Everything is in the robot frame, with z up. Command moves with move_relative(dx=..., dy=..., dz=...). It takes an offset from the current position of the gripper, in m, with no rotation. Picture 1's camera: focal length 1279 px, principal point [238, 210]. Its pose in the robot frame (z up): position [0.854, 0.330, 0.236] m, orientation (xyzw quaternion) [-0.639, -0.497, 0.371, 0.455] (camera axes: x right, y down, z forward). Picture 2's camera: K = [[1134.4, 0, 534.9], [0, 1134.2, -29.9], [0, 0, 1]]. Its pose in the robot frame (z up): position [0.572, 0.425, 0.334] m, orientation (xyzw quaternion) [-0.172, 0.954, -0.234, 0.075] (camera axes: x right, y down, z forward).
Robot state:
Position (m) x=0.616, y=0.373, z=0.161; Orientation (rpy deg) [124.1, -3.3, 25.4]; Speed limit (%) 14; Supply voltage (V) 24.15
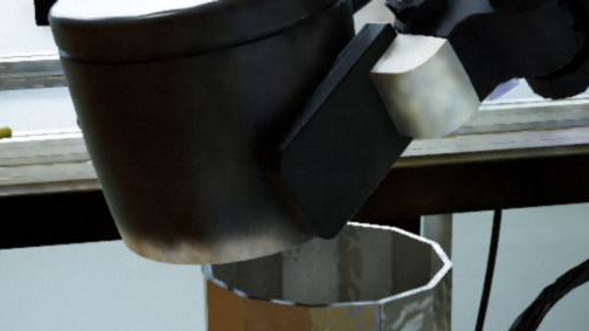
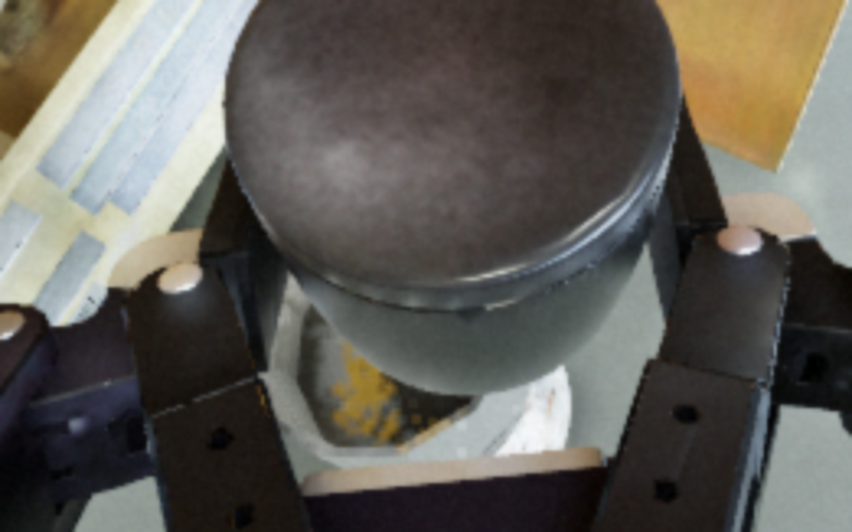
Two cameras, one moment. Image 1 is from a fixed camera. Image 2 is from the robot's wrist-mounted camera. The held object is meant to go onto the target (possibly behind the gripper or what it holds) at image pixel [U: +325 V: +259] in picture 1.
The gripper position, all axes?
x=0.616, y=0.373, z=0.161
